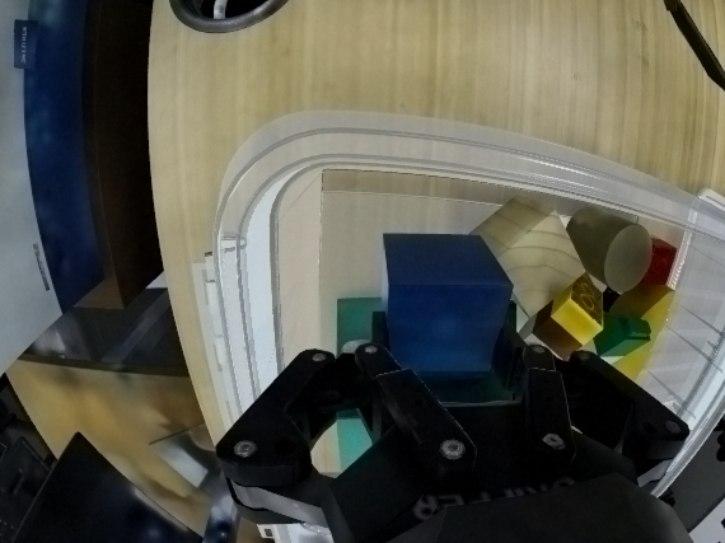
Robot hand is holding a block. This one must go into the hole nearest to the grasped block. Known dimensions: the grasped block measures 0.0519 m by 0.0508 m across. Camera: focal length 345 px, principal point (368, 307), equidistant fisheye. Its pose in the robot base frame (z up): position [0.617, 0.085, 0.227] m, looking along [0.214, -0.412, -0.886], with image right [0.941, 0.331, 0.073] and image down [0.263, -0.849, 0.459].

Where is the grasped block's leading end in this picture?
(431, 342)
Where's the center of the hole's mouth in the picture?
(429, 351)
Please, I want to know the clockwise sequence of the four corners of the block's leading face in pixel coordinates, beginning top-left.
(381, 314), (466, 313), (488, 374), (385, 378)
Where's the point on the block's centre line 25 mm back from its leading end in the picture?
(436, 304)
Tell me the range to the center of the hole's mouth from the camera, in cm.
19.1 cm
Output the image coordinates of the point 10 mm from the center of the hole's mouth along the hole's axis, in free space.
(431, 335)
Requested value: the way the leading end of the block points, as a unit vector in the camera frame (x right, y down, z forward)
[0.01, 0.81, 0.58]
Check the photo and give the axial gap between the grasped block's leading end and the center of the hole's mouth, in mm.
6
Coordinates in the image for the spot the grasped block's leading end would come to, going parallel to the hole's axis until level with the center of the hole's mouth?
(430, 351)
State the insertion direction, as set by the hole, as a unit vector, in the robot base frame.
[0.33, -0.94, 0.00]
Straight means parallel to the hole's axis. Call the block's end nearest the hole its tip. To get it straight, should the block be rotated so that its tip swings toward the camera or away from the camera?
Toward the camera
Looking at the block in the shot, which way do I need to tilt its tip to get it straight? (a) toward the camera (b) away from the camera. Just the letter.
a
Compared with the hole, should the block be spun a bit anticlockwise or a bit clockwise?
anticlockwise
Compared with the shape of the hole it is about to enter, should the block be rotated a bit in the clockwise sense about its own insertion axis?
No
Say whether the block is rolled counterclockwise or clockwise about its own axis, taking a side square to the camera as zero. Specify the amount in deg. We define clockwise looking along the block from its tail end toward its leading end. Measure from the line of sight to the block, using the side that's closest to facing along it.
13.9 degrees counterclockwise
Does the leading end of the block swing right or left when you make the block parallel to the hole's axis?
Right
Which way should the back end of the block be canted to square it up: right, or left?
It should be canted left.
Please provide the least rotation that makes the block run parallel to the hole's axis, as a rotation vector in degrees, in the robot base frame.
[-8, -3, -1]
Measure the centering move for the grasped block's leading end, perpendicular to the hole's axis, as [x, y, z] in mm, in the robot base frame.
[0.0, 0.0, -0.4]
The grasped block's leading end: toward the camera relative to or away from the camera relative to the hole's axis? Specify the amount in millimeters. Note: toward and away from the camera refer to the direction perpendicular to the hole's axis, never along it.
0 mm
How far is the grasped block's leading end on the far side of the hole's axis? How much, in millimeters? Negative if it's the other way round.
0
